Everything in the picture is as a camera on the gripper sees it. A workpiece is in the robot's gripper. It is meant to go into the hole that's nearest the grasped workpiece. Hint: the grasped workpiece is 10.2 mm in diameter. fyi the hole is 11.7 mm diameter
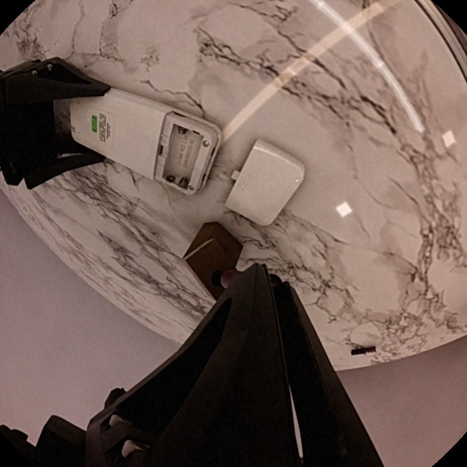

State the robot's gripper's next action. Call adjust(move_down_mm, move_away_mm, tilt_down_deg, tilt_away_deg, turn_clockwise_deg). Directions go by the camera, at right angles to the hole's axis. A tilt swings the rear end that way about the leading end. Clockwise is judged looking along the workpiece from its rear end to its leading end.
adjust(1.1, 3.4, 0, -1, 0)
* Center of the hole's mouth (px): (220, 278)
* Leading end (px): (229, 279)
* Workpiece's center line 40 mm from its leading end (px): (267, 287)
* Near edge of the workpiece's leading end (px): (220, 276)
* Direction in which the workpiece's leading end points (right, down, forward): [-0.35, 0.12, 0.93]
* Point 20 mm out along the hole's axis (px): (230, 281)
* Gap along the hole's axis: 27.3 mm
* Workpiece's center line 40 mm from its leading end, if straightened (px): (265, 287)
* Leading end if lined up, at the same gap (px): (234, 282)
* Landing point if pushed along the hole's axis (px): (215, 275)
